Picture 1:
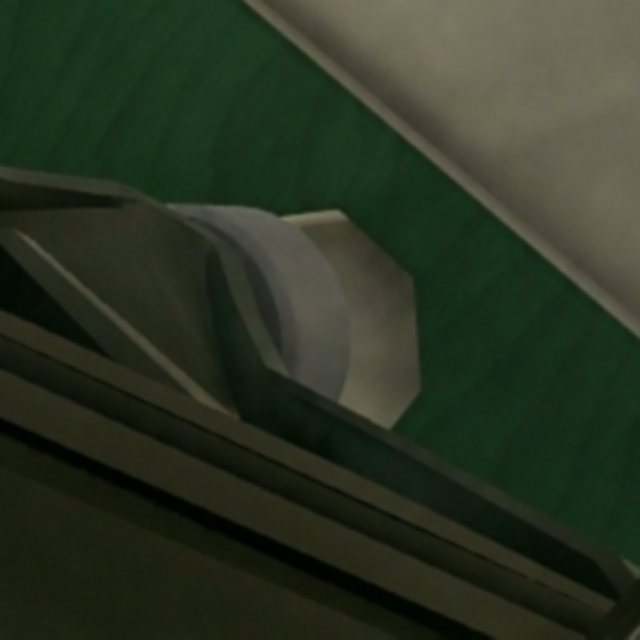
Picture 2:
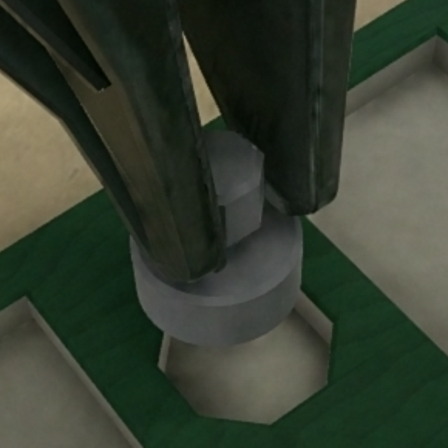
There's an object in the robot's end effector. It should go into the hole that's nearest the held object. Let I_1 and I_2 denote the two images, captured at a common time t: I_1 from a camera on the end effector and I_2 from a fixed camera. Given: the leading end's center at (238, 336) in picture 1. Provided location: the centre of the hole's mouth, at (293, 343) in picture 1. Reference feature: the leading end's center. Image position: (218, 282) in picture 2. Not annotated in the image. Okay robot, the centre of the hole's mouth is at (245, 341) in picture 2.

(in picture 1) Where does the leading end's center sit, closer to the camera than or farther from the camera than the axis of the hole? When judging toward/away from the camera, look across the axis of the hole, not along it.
Closer
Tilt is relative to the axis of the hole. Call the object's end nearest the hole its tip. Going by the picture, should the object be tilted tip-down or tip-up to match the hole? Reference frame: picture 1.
tip-down
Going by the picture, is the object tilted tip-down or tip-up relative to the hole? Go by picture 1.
tip-up
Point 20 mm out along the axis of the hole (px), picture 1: (195, 336)
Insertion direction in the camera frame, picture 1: [0.57, 0.12, 0.81]
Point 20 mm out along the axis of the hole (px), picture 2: (243, 281)
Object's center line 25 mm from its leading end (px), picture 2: (212, 176)
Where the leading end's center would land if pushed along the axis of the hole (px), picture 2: (221, 338)
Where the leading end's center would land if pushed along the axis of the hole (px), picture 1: (326, 342)
